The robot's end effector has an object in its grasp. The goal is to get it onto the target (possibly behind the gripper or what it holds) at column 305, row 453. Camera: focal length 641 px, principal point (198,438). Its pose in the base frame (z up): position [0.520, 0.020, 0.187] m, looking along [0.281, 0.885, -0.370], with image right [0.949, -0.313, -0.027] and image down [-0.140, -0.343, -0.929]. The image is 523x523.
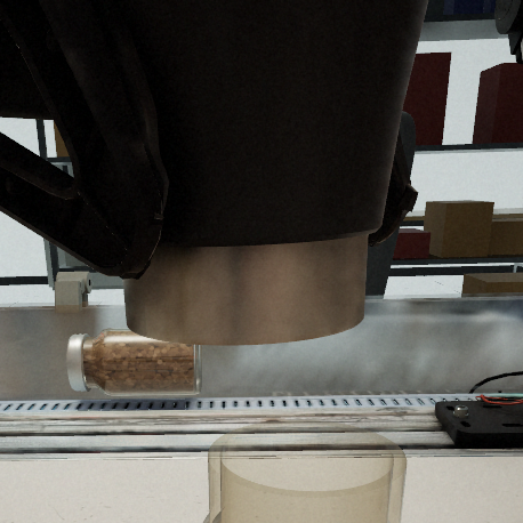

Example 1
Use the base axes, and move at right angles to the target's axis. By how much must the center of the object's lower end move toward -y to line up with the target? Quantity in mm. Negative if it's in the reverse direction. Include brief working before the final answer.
Move to the right ≈ 12.8 mm, along [0.91, -0.42, 0.00]
Move further from the camera ≈ -5.6 mm, along [0.42, 0.91, 0.00]
y: 12.8 × -0.42 + -5.6 × 0.91 = -10.5 mm
Final answer: 10.5
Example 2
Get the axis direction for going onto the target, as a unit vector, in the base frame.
[0.00, 0.00, -1.00]
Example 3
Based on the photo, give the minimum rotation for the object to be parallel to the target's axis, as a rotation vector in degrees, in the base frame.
[0, 1, 0]
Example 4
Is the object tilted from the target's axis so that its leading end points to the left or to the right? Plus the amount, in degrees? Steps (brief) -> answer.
Leading end at (243,318)
50 mm back along its center line: (238,27)
If it were straight, that would be at (243,27)
The difference has a component of 4.9 px to the left
At about 5.84 px/mm, that's 4.9 / 5.84 = 0.8 mm
Its upper end leans asin(0.8 / 50) = 1° that way, so its leading end points to the right
Final answer: Right, 1°
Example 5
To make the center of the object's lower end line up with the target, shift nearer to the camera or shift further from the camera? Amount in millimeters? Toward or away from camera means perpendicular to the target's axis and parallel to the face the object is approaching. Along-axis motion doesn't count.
Nearer, 5.6 mm
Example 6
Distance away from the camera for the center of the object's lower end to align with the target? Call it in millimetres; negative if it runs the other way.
-5.6
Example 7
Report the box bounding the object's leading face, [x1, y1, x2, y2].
[126, 298, 363, 345]
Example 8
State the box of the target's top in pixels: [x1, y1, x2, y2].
[207, 419, 407, 498]
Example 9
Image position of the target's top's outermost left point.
(207,451)
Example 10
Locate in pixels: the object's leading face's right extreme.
(363,315)
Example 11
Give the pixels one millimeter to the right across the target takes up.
4.9
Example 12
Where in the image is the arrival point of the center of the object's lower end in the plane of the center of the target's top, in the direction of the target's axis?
(243,441)
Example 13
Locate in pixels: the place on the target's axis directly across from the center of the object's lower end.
(309,323)
